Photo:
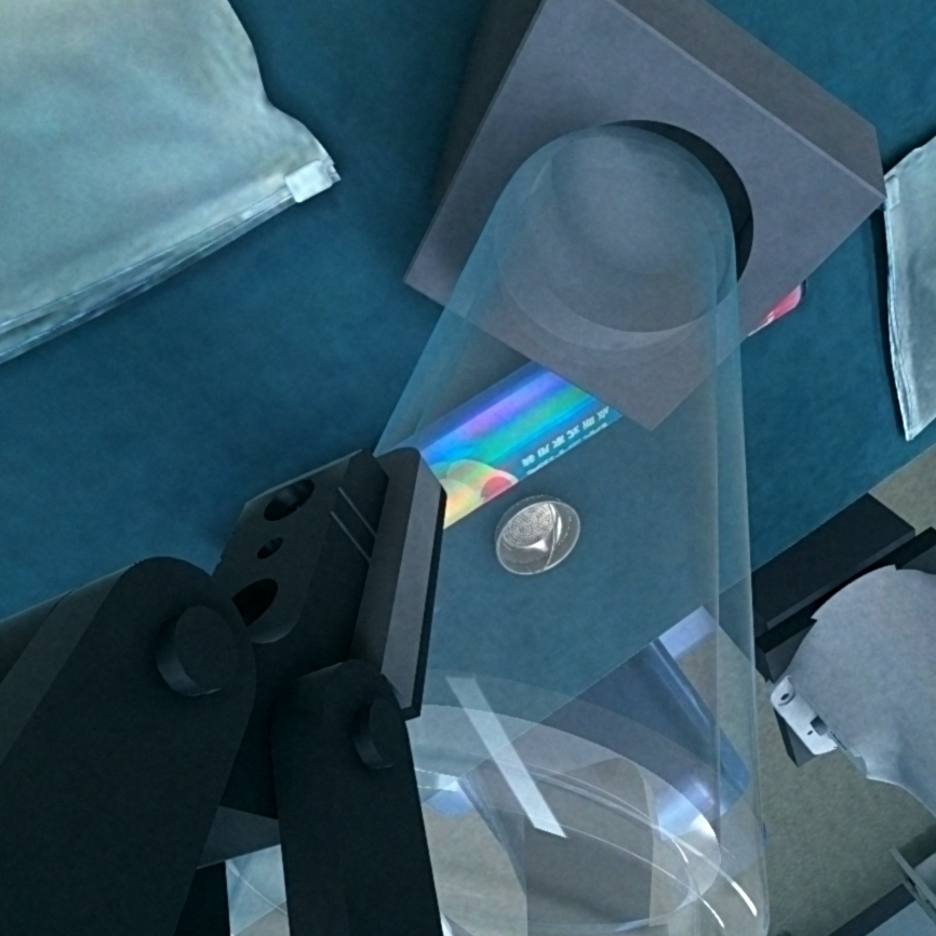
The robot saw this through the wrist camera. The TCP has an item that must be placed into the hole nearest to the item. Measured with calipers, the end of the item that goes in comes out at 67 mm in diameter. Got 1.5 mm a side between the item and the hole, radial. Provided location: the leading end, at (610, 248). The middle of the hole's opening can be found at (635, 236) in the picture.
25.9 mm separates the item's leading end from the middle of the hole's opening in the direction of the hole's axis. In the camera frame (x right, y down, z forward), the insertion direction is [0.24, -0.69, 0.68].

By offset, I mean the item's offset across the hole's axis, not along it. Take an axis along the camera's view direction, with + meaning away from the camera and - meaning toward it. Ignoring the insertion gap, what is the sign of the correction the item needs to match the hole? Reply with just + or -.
+
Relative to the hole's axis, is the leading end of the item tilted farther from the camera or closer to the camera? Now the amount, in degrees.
Farther, 4°
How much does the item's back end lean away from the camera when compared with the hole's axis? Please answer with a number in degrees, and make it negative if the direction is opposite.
-4
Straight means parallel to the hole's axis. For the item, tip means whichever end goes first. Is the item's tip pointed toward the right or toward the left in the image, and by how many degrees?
Toward the left, 3°
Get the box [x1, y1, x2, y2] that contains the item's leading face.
[494, 124, 732, 349]
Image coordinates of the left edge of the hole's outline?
(527, 204)
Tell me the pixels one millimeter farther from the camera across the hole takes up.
3.0
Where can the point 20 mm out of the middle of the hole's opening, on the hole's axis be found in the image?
(625, 269)
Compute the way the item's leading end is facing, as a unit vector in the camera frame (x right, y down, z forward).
[0.18, -0.66, 0.73]
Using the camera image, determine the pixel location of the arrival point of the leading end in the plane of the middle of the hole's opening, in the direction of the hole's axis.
(624, 206)
